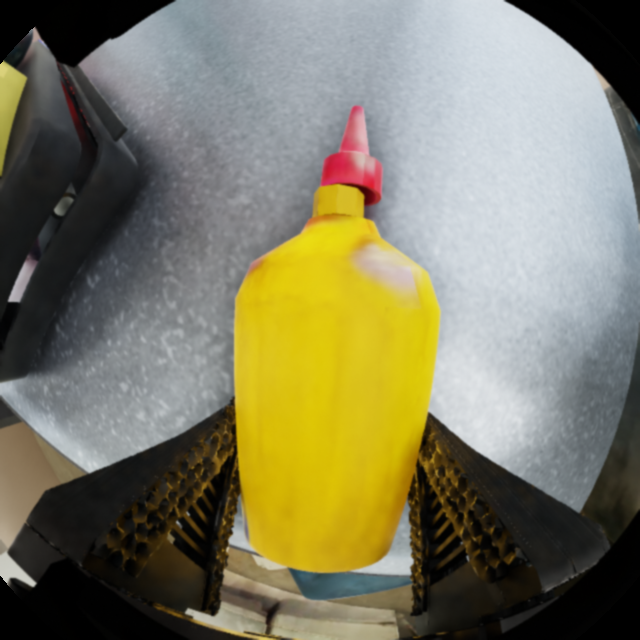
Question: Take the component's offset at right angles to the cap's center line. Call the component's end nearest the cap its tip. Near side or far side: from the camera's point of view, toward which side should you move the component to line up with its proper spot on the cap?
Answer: Far side

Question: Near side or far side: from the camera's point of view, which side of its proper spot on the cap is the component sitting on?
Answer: Near side

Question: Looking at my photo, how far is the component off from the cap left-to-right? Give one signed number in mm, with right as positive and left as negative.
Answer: -3.5 mm

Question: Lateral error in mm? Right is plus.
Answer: -3.5 mm

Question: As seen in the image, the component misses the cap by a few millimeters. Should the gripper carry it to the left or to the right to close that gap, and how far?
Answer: To the right, 3.5 mm

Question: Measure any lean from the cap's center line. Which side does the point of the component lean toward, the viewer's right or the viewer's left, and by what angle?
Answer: The viewer's left, 3°

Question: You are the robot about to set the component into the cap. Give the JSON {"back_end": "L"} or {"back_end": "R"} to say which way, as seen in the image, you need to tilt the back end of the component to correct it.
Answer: {"back_end": "L"}

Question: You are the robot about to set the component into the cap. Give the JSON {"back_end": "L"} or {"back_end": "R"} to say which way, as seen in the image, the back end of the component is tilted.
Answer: {"back_end": "R"}

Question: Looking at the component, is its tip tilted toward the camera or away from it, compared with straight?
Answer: toward
